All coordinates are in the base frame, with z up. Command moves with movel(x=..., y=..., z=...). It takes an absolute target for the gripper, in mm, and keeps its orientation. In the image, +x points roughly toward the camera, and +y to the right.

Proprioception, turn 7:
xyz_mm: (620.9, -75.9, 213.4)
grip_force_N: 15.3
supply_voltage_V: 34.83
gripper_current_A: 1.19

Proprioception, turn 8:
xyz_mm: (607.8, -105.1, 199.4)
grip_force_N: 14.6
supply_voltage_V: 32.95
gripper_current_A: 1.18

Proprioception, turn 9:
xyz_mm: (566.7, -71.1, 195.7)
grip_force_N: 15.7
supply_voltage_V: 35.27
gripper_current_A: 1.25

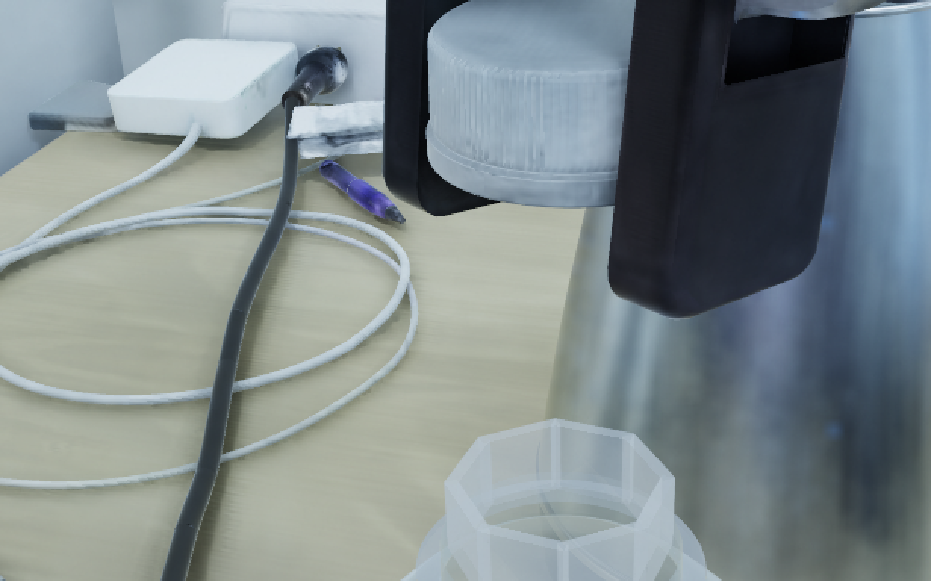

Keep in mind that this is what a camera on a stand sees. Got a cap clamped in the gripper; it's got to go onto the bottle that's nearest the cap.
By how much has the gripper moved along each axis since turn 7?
(-54.2, 4.8, -17.7)
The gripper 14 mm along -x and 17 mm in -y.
movel(x=552.7, y=-88.1, z=195.7)
